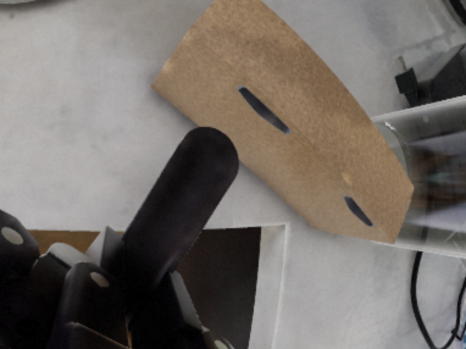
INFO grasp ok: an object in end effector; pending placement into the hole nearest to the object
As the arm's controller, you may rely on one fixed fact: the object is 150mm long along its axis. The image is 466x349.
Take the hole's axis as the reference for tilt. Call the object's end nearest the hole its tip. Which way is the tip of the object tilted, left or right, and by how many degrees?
Left, 2.7 degrees
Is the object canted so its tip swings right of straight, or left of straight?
Left
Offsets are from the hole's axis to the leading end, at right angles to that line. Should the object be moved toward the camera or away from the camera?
away from the camera
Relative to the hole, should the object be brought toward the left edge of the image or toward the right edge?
It should be brought toward the right edge.
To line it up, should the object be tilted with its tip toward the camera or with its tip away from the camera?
Tilt it 5.6° with its tip toward the camera.
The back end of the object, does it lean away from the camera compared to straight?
No
